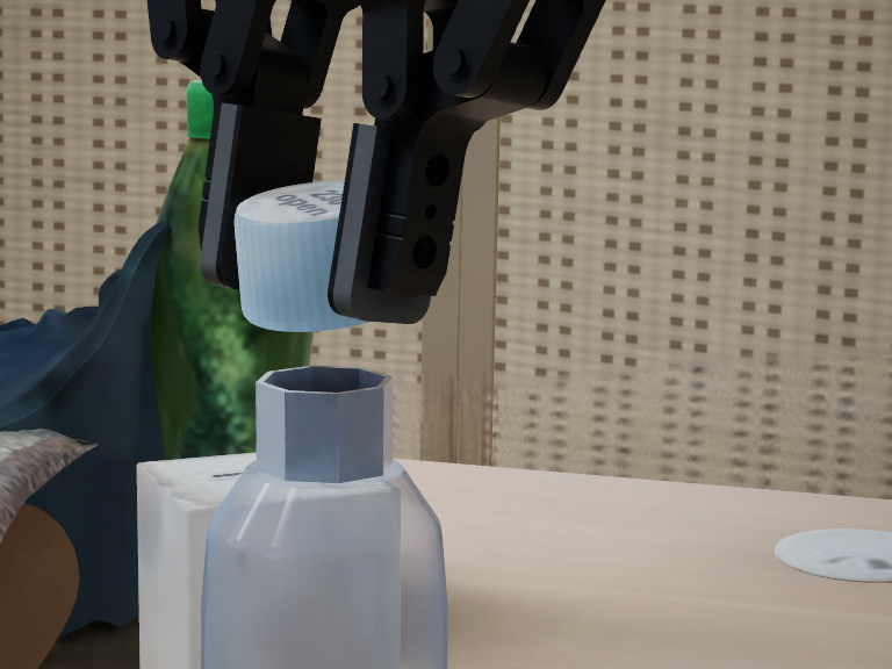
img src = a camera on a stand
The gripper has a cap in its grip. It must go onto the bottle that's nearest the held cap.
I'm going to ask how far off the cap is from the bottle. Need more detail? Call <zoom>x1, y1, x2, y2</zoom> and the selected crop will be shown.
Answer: <zoom>150, 190, 500, 540</zoom>
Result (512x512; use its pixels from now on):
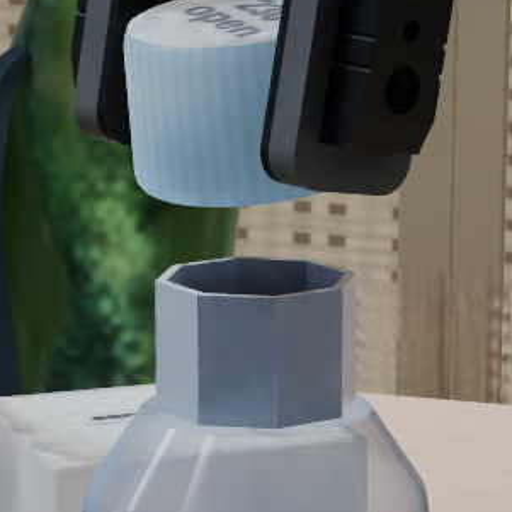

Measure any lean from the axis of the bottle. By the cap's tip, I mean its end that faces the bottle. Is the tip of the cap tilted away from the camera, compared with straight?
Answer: Yes

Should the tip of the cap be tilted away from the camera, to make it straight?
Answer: No

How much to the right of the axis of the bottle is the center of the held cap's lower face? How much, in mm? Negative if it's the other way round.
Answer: +0.2

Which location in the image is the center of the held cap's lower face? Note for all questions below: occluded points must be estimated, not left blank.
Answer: (257, 169)

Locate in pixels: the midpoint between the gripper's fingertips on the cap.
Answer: (241, 118)

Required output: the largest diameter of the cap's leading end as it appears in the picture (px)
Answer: 243 px

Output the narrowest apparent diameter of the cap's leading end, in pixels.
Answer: 72 px

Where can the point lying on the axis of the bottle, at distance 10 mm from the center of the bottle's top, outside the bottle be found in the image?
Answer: (256, 206)

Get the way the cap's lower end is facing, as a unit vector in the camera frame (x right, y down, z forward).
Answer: [0.09, 0.95, 0.31]

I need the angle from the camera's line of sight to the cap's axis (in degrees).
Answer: 72.8°

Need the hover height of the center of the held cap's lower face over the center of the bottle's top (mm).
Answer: 15.4 mm

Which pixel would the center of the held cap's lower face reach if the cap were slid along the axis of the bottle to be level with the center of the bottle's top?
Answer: (257, 276)

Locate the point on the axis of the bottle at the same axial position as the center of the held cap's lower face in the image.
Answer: (256, 169)
